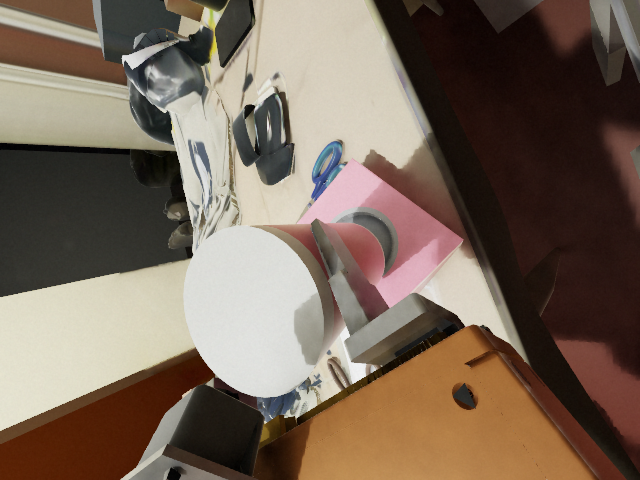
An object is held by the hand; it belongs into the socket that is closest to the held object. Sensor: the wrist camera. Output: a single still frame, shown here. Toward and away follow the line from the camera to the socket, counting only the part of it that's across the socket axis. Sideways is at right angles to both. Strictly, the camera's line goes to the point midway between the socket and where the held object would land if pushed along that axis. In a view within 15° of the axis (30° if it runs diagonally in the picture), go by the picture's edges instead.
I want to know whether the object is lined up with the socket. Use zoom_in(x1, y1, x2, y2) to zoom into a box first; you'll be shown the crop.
zoom_in(220, 110, 460, 350)
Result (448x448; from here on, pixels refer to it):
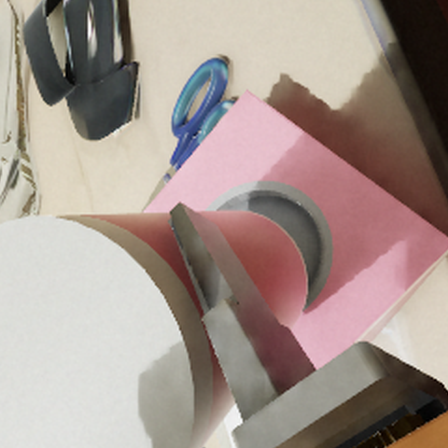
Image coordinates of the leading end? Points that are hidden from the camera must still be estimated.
(235, 280)
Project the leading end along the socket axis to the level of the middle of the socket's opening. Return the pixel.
(252, 285)
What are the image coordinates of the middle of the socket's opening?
(256, 251)
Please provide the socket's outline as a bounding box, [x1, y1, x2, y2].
[198, 189, 321, 315]
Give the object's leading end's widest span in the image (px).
142
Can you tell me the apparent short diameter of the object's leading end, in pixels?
133
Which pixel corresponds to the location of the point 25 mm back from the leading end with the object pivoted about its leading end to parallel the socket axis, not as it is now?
(220, 275)
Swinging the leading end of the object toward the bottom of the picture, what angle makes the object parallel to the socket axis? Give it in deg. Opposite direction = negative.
13
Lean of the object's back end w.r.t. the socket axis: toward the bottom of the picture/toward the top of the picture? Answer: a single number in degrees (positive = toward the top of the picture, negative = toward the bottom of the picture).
-13
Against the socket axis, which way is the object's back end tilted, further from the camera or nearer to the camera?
Nearer
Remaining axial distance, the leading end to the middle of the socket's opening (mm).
Unclear at this size: roughly 26 to 57 mm. A closer look would help.
